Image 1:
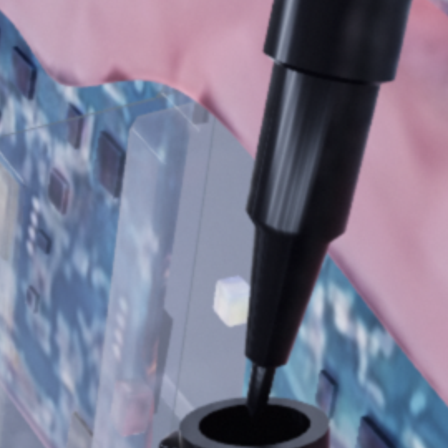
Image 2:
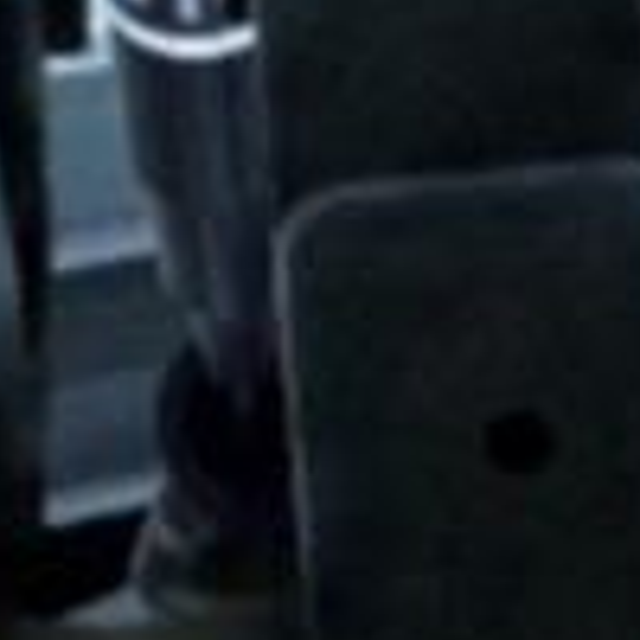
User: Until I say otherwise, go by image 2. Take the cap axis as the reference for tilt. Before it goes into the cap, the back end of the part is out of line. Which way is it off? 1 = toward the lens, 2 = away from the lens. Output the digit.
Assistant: 2
